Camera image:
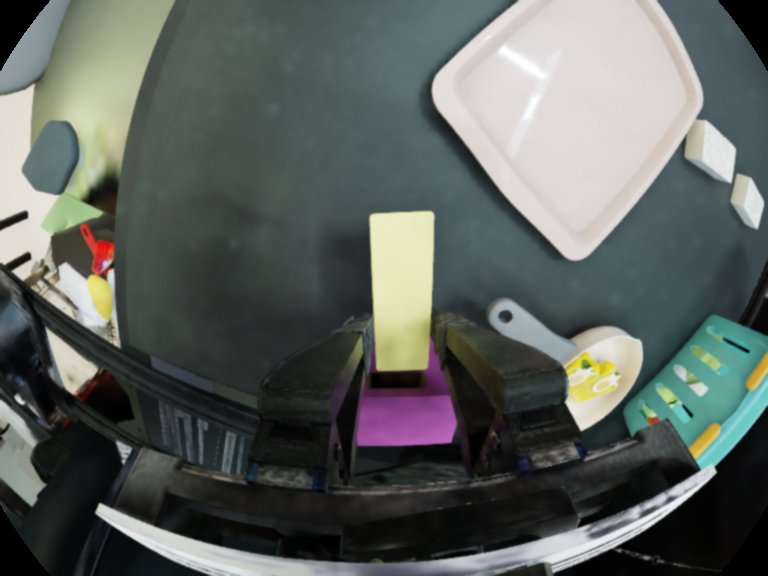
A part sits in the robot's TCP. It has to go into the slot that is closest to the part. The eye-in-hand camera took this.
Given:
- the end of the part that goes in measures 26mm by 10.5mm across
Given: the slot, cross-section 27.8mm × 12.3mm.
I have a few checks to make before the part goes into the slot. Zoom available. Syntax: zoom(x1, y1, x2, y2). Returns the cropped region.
zoom(280, 140, 560, 420)
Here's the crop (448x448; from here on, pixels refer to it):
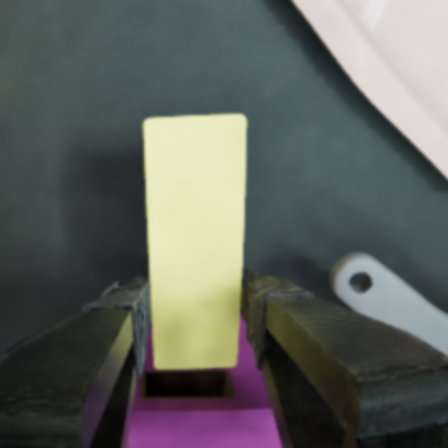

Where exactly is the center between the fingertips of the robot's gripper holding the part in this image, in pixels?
[194, 281]

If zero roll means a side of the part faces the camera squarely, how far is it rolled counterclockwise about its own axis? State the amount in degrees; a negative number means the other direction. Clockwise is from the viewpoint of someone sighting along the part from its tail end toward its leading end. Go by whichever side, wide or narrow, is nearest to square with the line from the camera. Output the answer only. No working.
3

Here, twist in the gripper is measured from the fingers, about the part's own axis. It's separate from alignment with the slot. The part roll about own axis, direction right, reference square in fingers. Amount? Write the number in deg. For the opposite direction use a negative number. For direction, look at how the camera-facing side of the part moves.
-1

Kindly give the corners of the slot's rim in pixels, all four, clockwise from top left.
[145, 372], [225, 371], [230, 396], [145, 397]

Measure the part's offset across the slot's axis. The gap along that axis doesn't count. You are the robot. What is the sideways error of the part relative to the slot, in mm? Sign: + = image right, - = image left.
+2 mm

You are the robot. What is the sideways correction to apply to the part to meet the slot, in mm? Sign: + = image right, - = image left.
-2 mm

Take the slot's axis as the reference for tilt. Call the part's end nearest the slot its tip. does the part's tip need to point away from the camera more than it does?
yes

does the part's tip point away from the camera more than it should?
no

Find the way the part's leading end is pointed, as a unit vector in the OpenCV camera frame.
[0.03, 0.94, 0.34]

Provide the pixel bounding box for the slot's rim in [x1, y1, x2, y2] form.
[145, 371, 230, 397]

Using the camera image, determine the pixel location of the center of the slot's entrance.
[186, 384]

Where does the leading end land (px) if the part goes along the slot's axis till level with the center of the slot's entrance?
[192, 387]

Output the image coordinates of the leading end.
[194, 361]

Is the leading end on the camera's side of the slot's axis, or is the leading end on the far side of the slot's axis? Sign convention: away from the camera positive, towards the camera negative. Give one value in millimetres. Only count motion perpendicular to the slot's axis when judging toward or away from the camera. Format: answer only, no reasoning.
-1

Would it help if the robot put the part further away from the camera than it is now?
Yes

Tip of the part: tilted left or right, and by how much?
Right by 4°

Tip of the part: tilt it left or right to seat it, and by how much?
Left by 4°
